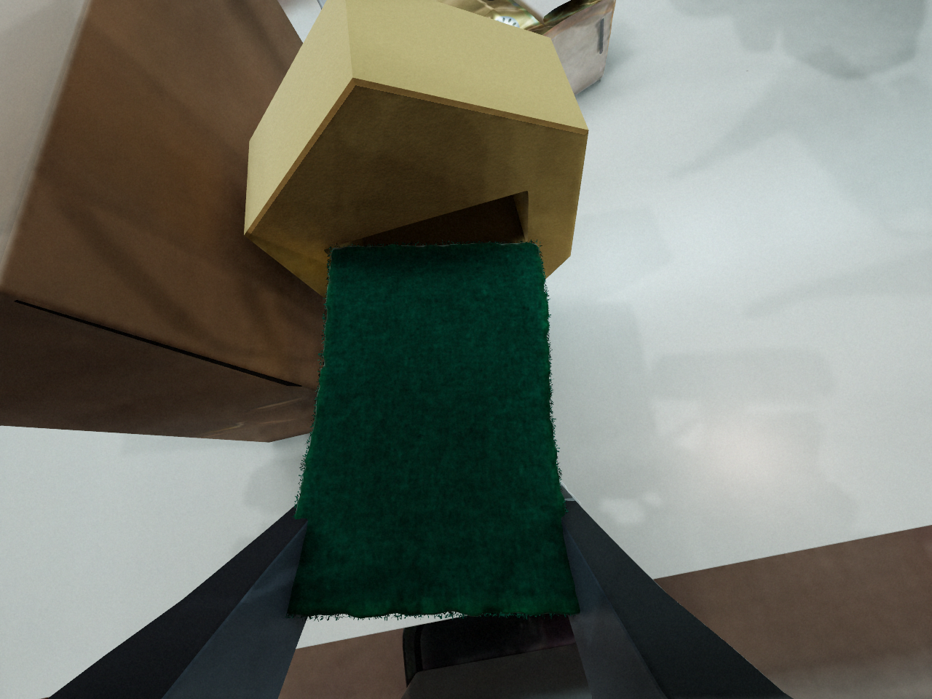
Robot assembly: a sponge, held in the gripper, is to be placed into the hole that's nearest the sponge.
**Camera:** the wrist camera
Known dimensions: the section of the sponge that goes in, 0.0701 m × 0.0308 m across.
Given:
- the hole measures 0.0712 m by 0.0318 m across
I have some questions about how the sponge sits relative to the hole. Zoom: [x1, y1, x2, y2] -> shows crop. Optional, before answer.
[150, 90, 710, 650]
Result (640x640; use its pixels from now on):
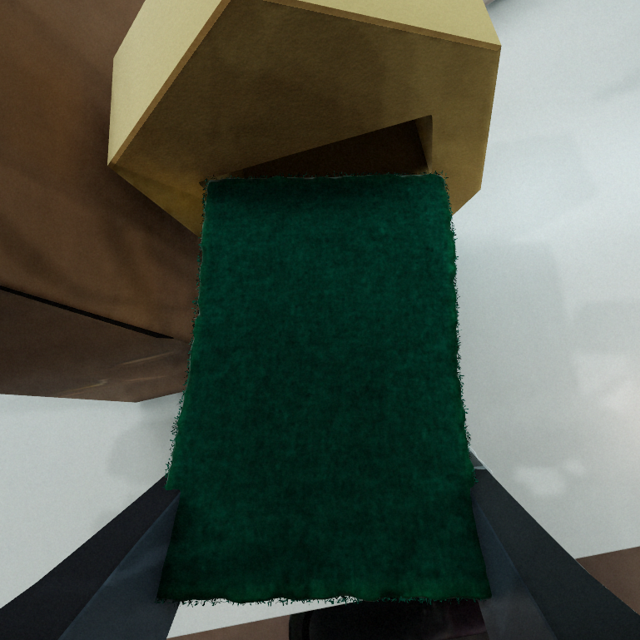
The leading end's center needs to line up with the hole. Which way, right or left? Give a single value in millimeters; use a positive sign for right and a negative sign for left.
0
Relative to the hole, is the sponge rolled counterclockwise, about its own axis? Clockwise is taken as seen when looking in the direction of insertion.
no
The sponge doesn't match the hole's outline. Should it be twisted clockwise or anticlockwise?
anticlockwise
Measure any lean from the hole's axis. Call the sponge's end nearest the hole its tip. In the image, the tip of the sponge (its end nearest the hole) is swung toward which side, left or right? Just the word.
right
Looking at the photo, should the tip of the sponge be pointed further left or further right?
It should be pointed further left.
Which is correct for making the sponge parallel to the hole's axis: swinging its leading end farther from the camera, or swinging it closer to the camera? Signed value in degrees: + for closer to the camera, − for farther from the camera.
1
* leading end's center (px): [330, 200]
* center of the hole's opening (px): [325, 181]
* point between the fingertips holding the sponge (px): [330, 455]
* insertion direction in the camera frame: [-0.17, -0.92, 0.35]
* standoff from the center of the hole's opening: 8 mm
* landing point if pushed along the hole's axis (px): [326, 180]
